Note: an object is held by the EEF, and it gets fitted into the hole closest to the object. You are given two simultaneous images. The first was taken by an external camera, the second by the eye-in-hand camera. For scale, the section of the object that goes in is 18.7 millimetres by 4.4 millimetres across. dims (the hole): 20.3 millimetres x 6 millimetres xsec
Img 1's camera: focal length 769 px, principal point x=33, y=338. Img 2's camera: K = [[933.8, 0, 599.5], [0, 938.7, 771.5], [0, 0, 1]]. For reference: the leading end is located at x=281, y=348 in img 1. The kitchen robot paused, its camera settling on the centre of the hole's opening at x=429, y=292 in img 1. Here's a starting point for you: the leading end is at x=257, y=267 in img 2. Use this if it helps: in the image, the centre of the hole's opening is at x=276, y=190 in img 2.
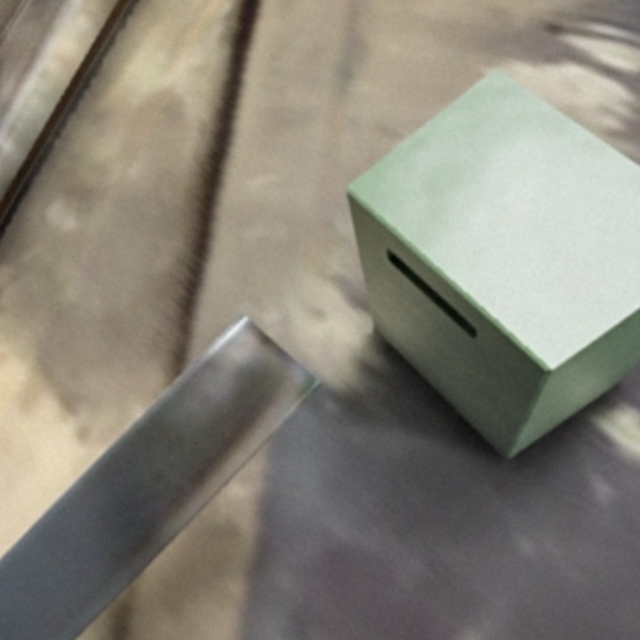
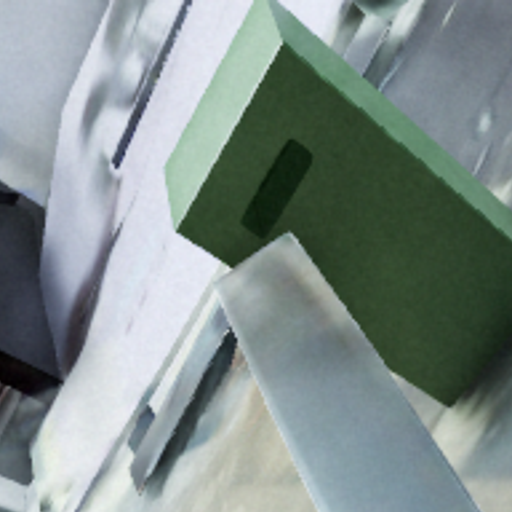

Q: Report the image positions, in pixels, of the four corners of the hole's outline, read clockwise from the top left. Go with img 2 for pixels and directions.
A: x=290, y=135, x=317, y=156, x=264, y=241, x=237, y=223
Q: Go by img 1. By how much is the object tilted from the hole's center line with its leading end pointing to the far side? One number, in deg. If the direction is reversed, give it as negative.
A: -1
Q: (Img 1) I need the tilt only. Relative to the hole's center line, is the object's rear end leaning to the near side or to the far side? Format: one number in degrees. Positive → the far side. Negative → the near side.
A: +1
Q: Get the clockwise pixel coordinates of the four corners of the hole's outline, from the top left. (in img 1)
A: x=385, y=245, x=477, y=330, x=475, y=341, x=387, y=259
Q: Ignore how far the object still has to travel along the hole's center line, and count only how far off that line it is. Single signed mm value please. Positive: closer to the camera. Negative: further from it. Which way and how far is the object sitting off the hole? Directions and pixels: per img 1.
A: 1.5
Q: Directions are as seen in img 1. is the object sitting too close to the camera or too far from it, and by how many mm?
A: too close to the camera, 1.5 mm
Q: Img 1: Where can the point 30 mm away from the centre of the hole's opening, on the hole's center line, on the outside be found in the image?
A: x=284, y=402
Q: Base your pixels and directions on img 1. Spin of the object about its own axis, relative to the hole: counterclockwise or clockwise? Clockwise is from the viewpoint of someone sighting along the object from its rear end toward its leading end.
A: clockwise
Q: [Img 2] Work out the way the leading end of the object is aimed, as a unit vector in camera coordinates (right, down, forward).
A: [-0.44, -0.71, 0.54]
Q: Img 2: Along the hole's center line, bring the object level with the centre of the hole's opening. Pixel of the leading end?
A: x=242, y=206
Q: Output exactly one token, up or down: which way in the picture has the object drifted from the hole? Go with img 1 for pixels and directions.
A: up
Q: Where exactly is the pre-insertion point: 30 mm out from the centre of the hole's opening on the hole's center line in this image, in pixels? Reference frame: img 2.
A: x=298, y=264
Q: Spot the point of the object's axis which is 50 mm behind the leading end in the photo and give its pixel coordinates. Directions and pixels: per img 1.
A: x=86, y=547
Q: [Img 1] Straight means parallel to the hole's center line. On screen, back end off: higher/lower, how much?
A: Lower, 8°
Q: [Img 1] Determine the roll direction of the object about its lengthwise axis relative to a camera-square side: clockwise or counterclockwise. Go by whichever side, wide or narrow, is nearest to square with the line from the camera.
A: clockwise
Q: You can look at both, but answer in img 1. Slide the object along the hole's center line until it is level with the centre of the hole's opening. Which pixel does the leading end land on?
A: x=400, y=257
